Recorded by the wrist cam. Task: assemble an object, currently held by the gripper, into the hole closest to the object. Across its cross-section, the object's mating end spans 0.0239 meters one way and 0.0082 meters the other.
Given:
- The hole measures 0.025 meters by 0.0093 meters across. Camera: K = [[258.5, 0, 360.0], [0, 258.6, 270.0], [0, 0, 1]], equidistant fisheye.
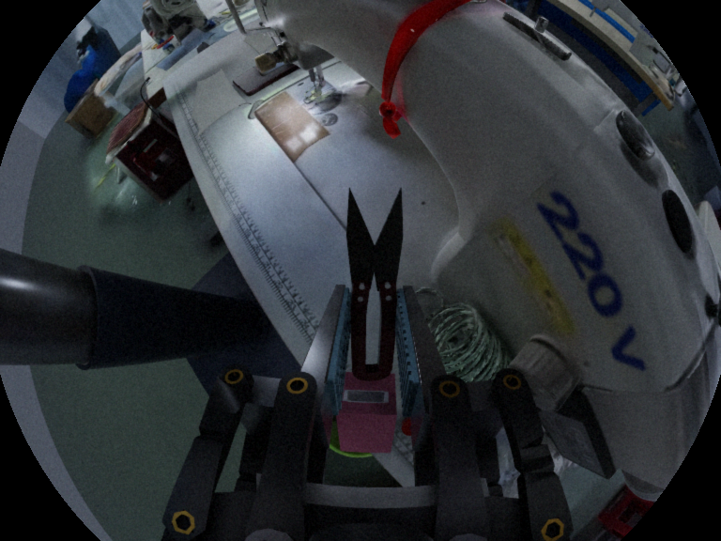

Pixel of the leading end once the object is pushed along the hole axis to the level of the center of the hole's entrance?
(370, 396)
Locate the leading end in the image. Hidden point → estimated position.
(371, 376)
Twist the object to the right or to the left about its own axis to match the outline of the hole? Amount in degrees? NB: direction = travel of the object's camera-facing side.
6.9 degrees left
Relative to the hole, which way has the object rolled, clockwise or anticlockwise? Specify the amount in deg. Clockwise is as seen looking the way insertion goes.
6.9 degrees anticlockwise
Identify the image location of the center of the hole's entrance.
(365, 396)
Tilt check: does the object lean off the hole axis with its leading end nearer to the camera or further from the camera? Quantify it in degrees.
3.3 degrees further
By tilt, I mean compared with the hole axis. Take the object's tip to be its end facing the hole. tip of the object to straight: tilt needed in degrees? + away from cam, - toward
-3.3°
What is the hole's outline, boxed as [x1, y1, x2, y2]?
[346, 390, 384, 402]
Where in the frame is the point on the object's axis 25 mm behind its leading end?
(372, 347)
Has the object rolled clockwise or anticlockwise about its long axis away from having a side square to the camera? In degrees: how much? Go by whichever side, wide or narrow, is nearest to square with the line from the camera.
6.3 degrees anticlockwise
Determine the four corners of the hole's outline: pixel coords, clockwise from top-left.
(348, 390), (384, 391), (384, 402), (346, 400)
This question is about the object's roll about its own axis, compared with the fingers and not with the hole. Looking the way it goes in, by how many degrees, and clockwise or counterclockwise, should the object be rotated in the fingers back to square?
It should be rotated 5.8° clockwise back to square.
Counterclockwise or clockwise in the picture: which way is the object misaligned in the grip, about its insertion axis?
counterclockwise
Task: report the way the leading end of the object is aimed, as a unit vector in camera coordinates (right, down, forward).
[0.00, 0.91, 0.42]
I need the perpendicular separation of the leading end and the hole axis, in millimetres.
3.3
